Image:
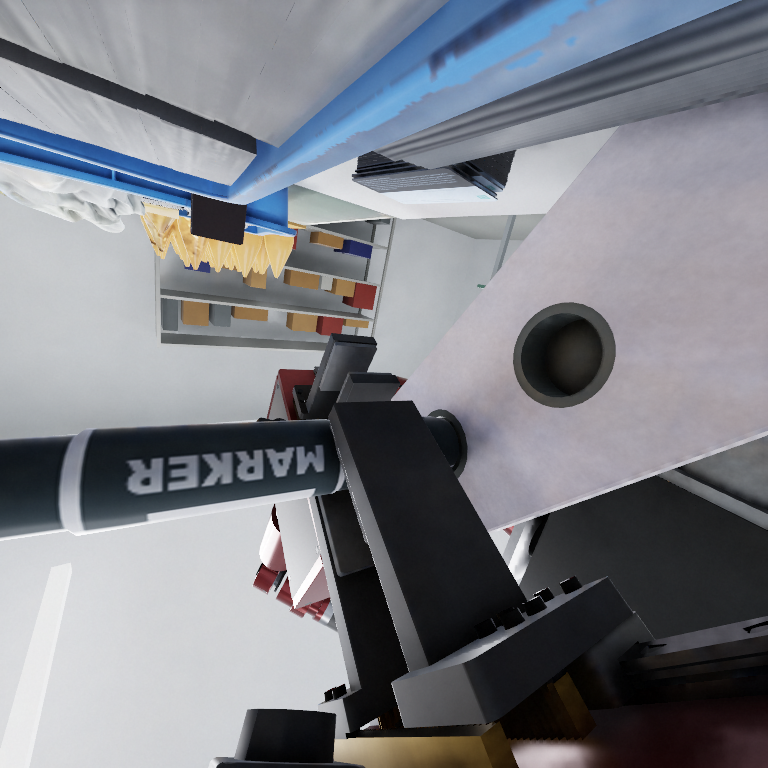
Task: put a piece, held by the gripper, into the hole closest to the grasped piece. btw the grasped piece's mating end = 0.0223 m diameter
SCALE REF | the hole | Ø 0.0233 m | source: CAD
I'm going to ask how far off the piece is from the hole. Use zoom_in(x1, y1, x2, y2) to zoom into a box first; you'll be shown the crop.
zoom_in(220, 310, 500, 590)
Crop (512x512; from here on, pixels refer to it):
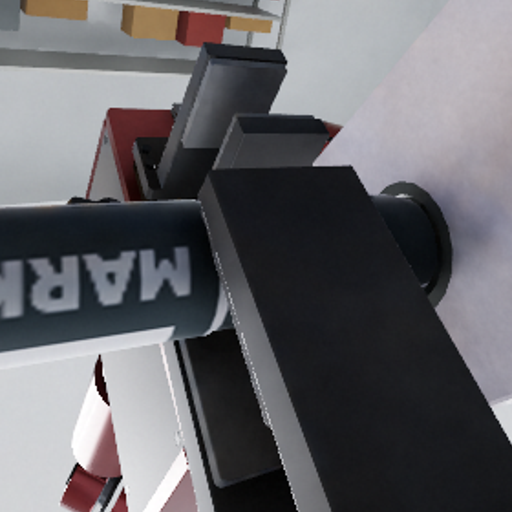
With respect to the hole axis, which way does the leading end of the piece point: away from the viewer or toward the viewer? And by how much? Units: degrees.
1° away
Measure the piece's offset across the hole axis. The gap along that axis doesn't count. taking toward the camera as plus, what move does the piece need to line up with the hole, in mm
-2 mm
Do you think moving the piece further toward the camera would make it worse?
Yes
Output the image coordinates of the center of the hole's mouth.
(404, 247)
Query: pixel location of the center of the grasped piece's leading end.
(402, 245)
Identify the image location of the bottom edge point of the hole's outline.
(411, 302)
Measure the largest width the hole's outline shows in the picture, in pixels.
108
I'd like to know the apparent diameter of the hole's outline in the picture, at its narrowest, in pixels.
68
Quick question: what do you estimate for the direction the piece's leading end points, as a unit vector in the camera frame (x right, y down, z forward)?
[0.86, 0.02, 0.52]
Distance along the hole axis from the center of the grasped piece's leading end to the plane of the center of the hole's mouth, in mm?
2 mm
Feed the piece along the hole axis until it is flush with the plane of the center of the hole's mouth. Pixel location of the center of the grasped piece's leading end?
(410, 245)
